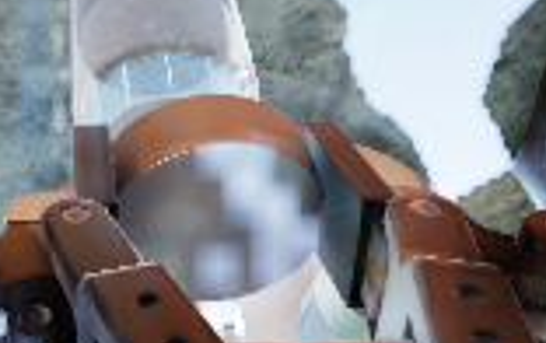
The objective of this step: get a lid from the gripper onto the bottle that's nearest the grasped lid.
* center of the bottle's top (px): (171, 153)
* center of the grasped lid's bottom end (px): (203, 176)
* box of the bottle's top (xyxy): [87, 91, 257, 207]
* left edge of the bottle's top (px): (88, 166)
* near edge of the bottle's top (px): (161, 92)
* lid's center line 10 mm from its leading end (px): (211, 210)
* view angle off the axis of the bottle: 48 degrees
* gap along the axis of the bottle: 9.2 mm
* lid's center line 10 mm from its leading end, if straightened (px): (210, 214)
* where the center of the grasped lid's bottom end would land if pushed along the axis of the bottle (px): (198, 143)
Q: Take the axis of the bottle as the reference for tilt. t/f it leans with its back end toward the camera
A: true
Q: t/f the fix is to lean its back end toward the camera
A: false
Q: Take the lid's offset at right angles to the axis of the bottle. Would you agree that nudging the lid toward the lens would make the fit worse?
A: Yes
